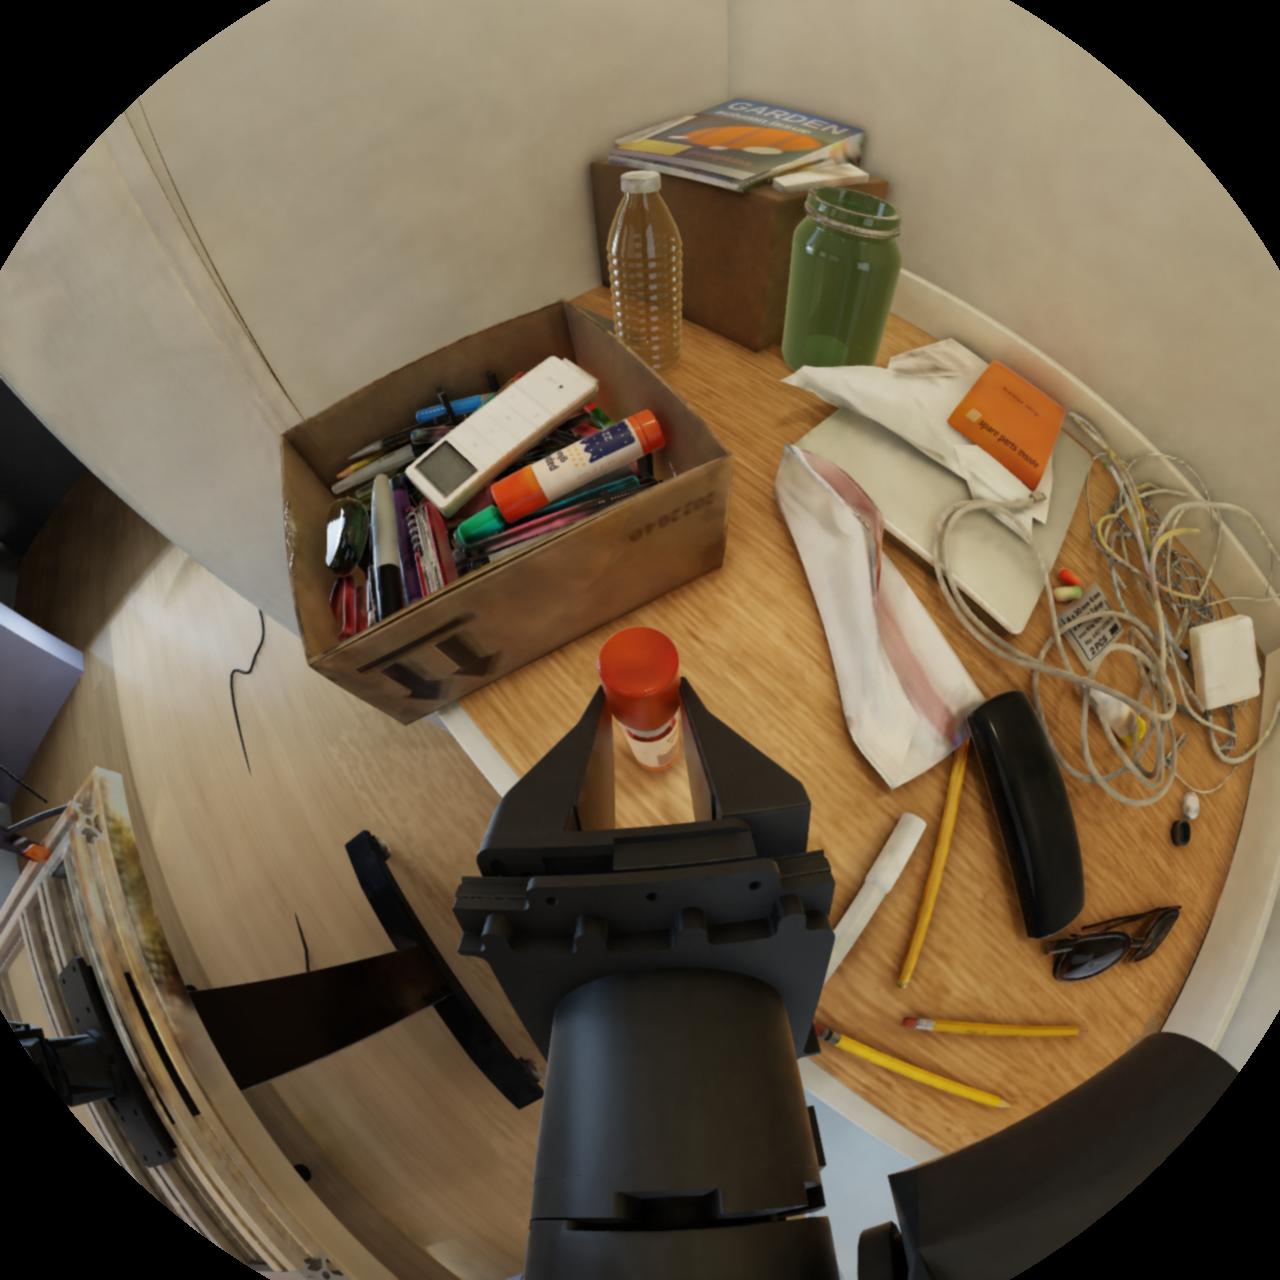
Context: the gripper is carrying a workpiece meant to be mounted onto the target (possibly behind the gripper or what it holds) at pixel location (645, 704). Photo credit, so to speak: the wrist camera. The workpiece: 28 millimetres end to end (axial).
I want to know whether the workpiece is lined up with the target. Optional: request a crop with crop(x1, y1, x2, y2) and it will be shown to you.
crop(580, 630, 710, 760)
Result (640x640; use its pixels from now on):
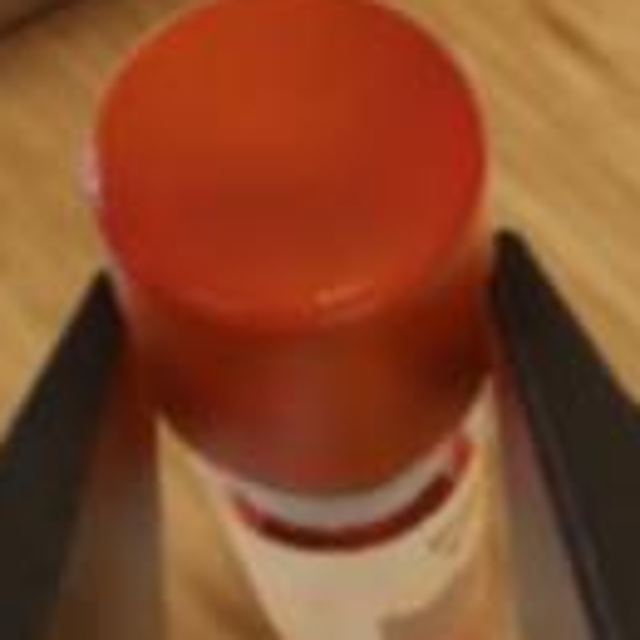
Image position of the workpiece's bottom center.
(316, 327)
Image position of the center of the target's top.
(324, 369)
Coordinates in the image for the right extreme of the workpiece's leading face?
(494, 297)
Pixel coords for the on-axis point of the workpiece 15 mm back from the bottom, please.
(304, 232)
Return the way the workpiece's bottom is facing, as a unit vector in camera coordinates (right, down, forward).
[0.06, 0.53, 0.84]
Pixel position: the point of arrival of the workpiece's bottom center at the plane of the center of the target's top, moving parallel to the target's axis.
(327, 393)
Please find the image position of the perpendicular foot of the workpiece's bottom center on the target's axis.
(313, 301)
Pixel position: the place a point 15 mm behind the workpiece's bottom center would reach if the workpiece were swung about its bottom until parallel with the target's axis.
(305, 262)
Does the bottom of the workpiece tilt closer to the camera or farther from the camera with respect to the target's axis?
Closer
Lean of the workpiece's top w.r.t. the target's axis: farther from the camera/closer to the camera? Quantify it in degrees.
9° farther
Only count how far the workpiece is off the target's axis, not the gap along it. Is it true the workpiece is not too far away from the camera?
Yes
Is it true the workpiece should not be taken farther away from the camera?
No
